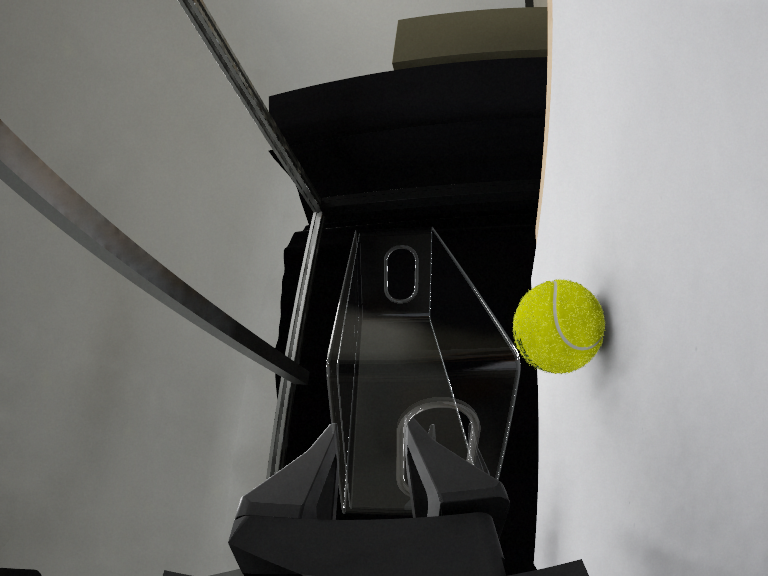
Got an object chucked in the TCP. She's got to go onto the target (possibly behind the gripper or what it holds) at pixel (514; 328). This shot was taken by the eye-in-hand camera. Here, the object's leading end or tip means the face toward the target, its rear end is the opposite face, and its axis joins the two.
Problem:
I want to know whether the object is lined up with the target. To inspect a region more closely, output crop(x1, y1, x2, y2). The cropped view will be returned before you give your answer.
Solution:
crop(210, 186, 600, 576)
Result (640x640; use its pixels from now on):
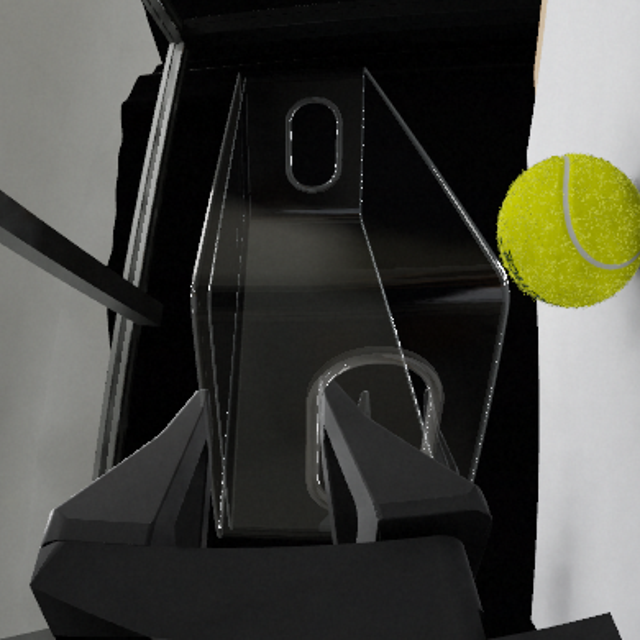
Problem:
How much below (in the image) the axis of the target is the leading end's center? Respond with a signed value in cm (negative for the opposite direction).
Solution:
-0.09
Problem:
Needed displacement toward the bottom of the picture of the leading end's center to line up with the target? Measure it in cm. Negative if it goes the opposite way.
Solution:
0.09
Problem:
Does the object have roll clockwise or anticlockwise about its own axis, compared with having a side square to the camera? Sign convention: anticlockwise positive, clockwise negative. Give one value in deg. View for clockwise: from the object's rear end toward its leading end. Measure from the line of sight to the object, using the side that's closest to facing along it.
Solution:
-25.9
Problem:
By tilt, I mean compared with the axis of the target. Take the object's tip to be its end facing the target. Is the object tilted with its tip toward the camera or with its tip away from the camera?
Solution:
It's tilted 15.7° with its tip away from the camera.
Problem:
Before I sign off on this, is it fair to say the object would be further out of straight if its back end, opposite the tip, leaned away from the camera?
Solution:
No
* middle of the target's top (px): (499, 233)
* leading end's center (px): (401, 234)
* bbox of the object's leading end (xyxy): [360, 64, 515, 549]
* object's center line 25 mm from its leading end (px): (343, 235)
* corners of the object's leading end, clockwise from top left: (364, 64), (515, 281), (457, 549), (360, 216)
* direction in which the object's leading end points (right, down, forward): [1.00, -0.02, 0.02]
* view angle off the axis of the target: 86.2°
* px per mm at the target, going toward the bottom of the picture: 2.3
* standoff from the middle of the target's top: 4.22 cm
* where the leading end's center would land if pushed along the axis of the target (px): (500, 231)
